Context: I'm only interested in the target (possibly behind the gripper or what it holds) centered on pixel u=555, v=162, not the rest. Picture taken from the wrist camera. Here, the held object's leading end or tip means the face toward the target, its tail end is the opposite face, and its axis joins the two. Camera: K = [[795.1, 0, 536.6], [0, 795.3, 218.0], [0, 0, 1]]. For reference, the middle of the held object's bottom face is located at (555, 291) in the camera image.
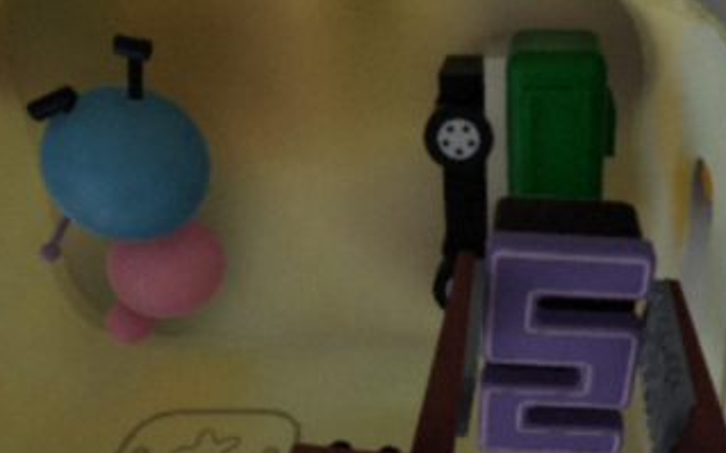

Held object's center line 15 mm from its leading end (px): (557, 325)
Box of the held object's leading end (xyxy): [487, 191, 634, 378]
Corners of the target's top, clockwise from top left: (521, 88), (591, 88), (586, 230), (521, 230)
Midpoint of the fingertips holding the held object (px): (563, 297)
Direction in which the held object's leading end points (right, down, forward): [-0.02, -0.52, 0.85]
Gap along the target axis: 26.3 mm
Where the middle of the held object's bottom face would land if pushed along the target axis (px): (554, 249)
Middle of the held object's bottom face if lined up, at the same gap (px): (557, 197)

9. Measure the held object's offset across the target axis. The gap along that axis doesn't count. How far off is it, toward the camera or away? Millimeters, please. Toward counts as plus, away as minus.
-29.1 mm

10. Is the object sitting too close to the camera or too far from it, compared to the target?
Too far

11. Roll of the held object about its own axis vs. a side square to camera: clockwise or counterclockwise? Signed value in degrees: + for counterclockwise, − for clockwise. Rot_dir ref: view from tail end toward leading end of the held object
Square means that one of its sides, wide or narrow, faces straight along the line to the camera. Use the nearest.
-8

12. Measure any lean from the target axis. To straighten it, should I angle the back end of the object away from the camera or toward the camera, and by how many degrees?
Toward the camera, 7 degrees

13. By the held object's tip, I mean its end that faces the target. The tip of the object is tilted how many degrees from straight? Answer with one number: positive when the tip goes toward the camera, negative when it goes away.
+7°

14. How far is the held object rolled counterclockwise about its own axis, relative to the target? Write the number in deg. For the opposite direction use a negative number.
-4

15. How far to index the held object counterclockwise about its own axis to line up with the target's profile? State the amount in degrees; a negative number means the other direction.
4

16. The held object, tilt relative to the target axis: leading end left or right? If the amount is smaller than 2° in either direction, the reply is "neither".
neither
